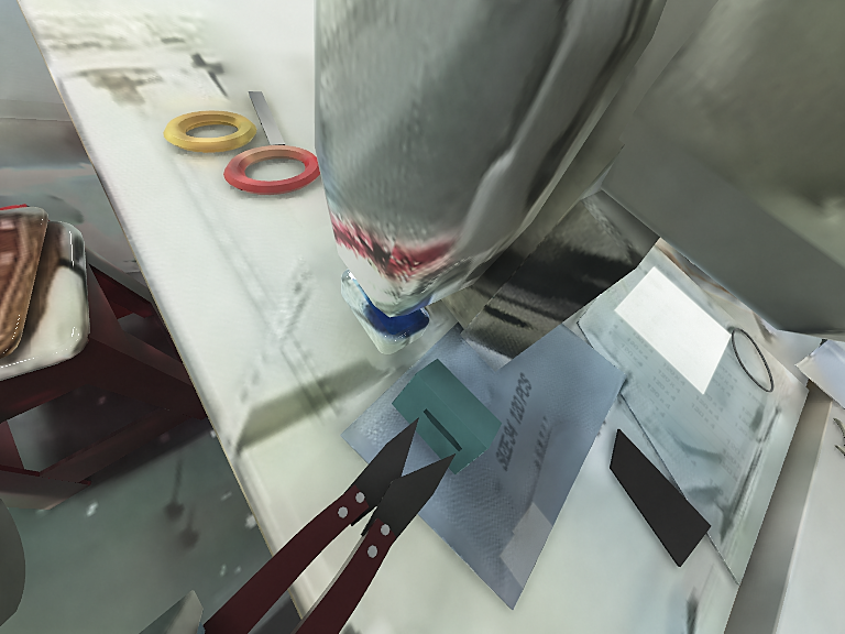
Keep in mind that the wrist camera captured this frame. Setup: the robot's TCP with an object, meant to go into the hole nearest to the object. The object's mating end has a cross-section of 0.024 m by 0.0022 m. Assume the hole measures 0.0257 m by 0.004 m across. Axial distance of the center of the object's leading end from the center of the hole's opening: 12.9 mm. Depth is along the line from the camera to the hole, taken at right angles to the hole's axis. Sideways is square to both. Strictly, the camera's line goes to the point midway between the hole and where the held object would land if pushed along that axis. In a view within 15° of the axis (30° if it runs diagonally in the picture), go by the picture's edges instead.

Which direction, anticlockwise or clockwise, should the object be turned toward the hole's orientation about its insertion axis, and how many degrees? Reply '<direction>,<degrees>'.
clockwise,5
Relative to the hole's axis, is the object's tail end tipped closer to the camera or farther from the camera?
Farther
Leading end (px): (436, 435)
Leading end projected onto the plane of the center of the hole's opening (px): (448, 420)
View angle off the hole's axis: 42 deg
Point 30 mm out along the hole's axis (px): (410, 468)
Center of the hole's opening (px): (442, 429)
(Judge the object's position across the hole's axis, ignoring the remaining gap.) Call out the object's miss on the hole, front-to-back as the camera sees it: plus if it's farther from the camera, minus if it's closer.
-6.9 mm
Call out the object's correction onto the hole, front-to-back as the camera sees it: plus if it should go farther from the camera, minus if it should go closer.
+6.9 mm
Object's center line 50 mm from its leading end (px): (356, 530)
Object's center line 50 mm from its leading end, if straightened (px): (361, 524)
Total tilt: 5 deg
